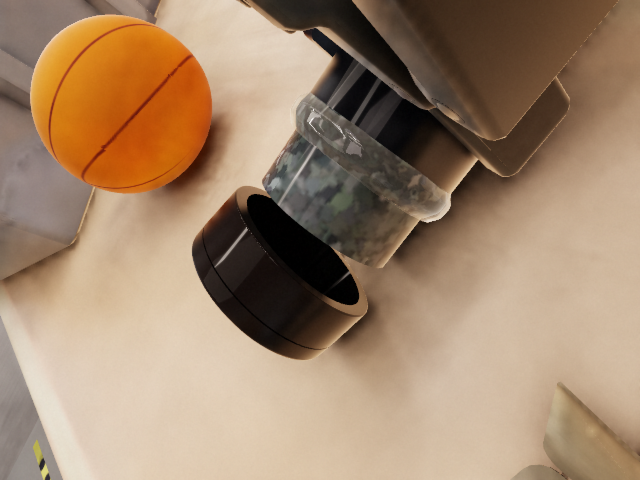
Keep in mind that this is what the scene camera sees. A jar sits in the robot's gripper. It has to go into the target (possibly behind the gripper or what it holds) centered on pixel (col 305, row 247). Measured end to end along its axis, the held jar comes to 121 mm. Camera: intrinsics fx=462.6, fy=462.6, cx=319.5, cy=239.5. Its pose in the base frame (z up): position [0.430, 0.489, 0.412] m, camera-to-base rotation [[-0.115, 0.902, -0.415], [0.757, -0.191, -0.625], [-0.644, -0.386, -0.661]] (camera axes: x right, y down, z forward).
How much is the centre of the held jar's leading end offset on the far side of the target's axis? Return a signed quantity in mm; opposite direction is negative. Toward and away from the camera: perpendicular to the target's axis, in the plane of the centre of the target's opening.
1

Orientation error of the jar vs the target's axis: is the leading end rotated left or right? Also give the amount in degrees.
Right, 9°

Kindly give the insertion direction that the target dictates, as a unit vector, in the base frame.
[0.59, -0.81, 0.00]

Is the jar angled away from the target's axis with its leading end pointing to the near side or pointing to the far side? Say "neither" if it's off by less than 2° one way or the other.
neither

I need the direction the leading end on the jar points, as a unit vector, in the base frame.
[0.67, -0.73, -0.10]

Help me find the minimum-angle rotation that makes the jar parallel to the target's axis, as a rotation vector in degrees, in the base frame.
[-5, -3, -6]
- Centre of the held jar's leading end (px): [324, 220]
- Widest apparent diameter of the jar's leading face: 149 px
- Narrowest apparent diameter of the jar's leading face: 31 px
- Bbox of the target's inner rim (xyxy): [246, 194, 359, 304]
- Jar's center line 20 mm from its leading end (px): [367, 161]
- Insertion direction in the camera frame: [-0.68, 0.69, 0.26]
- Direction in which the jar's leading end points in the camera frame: [-0.57, 0.78, 0.25]

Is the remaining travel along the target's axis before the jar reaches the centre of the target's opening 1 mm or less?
No
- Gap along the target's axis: 9 mm
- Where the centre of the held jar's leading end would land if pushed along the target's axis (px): [303, 242]
